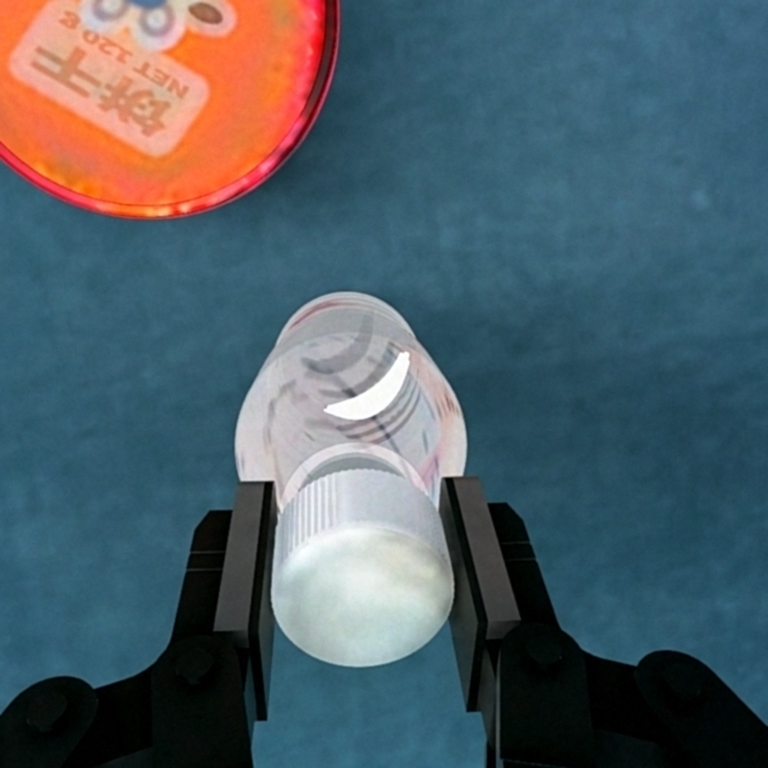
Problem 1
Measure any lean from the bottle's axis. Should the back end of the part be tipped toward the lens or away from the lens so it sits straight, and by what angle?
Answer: Toward the lens, 13.9°
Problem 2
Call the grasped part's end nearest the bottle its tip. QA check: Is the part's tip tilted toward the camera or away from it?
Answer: The tip is tilted 13.9° toward the camera.
